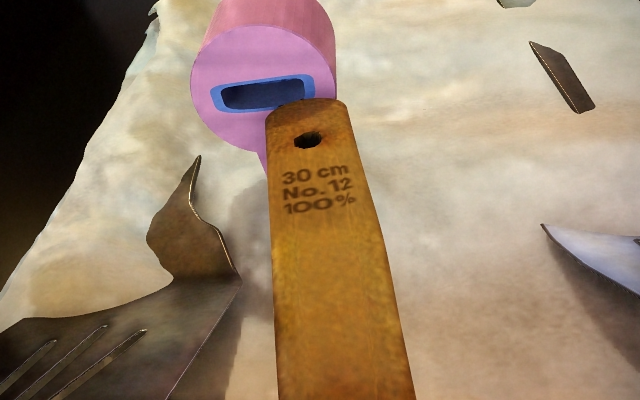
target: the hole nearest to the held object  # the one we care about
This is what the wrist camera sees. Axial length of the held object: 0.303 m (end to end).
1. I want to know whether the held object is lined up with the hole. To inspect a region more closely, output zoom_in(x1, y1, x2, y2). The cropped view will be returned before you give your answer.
zoom_in(120, 50, 470, 400)
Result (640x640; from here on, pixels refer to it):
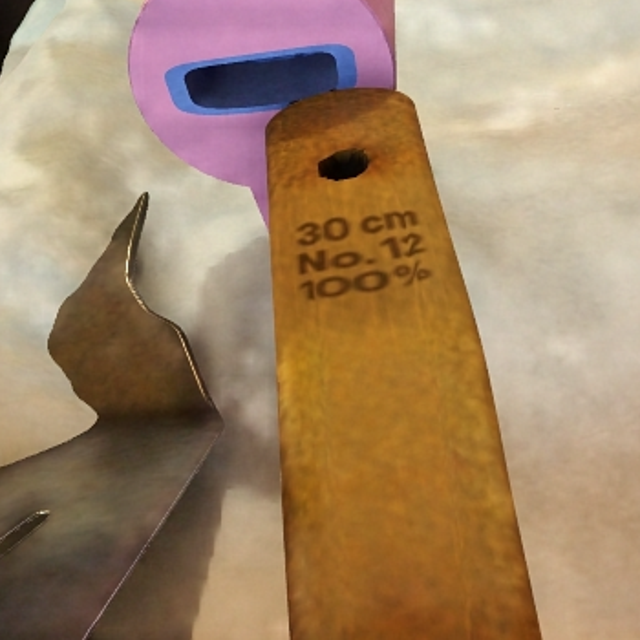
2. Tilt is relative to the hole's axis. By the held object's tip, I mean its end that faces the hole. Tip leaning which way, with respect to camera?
Away from the camera.
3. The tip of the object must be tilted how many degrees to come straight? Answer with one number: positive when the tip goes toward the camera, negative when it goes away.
+3°
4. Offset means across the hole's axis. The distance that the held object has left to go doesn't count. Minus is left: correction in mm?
-12 mm
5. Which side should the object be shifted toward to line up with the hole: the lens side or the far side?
the lens side
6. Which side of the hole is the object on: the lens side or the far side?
the far side
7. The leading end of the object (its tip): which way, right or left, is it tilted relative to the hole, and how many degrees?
Left, 6°
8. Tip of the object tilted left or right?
Left
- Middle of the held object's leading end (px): (338, 109)
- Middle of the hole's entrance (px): (262, 82)
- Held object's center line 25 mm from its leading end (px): (353, 204)
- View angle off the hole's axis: 31 degrees
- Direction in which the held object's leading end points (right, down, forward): [-0.10, -0.63, 0.77]
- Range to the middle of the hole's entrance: 15.0 cm
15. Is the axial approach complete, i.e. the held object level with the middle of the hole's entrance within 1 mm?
Yes
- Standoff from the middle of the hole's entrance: 1 mm
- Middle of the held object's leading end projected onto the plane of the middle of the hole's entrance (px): (338, 106)
